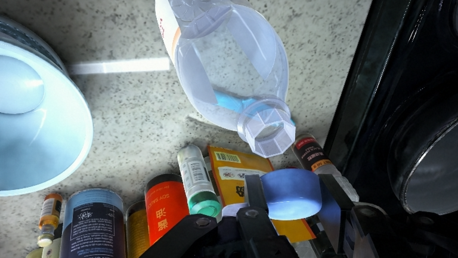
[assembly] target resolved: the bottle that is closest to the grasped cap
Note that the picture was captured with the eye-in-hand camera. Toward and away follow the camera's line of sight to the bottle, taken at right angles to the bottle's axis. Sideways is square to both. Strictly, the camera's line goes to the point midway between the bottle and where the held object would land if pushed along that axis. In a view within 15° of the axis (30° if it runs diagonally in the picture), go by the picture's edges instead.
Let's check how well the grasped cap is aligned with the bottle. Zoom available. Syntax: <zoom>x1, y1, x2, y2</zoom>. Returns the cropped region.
<zoom>210, 60, 380, 230</zoom>
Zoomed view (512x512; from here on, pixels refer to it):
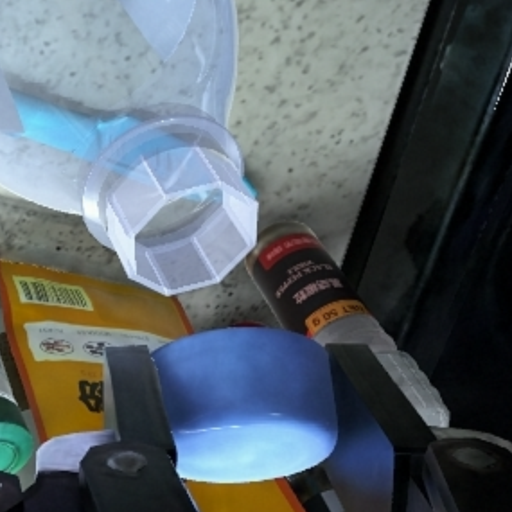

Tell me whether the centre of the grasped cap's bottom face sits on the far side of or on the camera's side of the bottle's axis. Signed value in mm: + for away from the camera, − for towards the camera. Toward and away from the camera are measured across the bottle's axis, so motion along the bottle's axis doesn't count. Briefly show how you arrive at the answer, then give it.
Leading end at (232, 368), bottle at (193, 240)
Gap along the axis ≈ 22.6 mm
Pushed straight on, it lands at (184, 280)
Its miss has a component of 30.6 px away from the camera
Scale that way ≈ 3.71 px/mm
Offset = 30.6 / 3.71 = 8.2 mm
Answer: 8.2

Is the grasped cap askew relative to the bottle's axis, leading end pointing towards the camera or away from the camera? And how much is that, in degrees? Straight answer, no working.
11 degrees towards

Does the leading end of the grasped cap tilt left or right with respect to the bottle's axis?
right

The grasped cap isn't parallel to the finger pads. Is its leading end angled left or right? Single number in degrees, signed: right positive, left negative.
0

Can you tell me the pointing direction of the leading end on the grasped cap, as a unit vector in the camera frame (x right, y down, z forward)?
[-0.01, -0.84, 0.55]

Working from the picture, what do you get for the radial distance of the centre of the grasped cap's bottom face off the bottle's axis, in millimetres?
9.6
